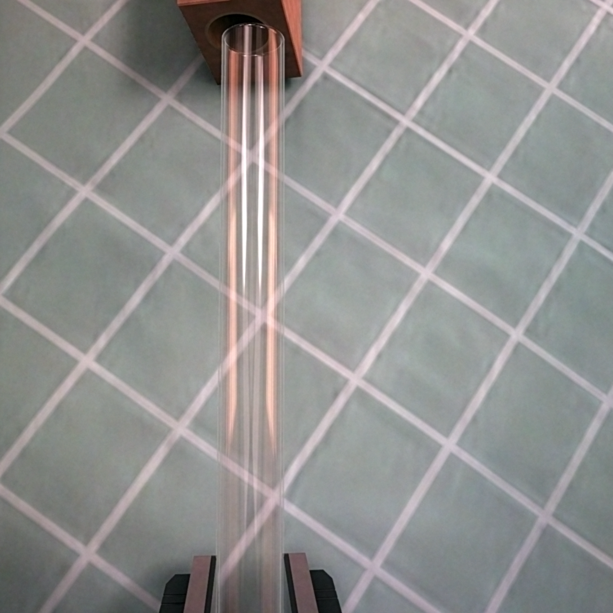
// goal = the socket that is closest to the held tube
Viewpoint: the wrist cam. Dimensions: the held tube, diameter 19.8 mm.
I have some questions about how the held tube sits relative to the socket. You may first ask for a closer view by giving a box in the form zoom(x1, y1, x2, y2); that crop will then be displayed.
zoom(180, 0, 530, 350)
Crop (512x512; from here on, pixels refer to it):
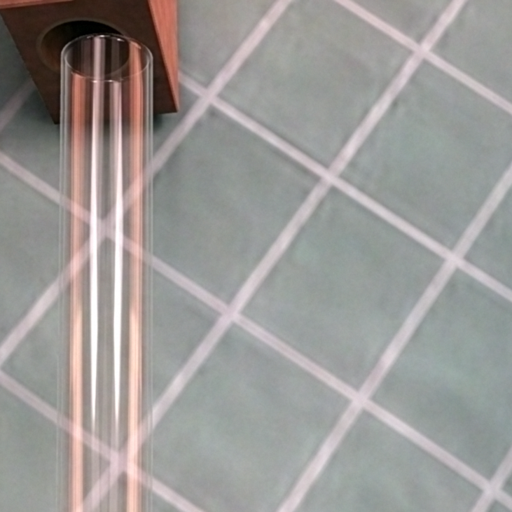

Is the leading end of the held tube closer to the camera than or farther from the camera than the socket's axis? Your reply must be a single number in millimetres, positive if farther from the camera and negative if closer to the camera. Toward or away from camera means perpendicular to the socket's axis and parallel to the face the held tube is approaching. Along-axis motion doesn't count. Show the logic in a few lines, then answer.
Leading end at [107, 57], socket at [85, 49]
Gap along the axis ≈ 10.5 mm
Pushed straight in, it lands at [107, 15]
Its miss has a component of 35.8 px closer to the camera
Scale that way ≈ 2.88 px/mm
Offset = 35.8 / 2.88 = 12.4 mm
Final answer: -12.4

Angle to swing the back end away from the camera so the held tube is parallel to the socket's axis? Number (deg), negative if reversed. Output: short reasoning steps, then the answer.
If it were straight, the held tube would be seen about 55° from end-on
It's seen about 61° from end-on
Its back end leans 61 - 55 = 6° farther from the camera, so its leading end points closer to the camera
Final answer: -6

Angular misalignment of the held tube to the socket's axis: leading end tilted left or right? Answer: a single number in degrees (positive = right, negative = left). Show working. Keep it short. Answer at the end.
Leading end at [107, 57]
50 mm back along its center line: [105, 280]
If it were straight, that would be at [107, 270]
The difference has a component of 1.5 px left
At about 4.8 px/mm, that's 1.5 / 4.8 = 0.3 mm
Its back end leans asin(0.3 / 50) = 0° that way
Final answer: 0
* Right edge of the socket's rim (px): [130, 51]
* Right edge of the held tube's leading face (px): [152, 59]
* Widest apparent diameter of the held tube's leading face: 91 px
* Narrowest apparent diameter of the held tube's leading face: 47 px
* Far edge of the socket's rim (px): [86, 76]
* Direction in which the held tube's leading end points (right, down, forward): [0.00, -0.99, 0.11]
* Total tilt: 7 degrees
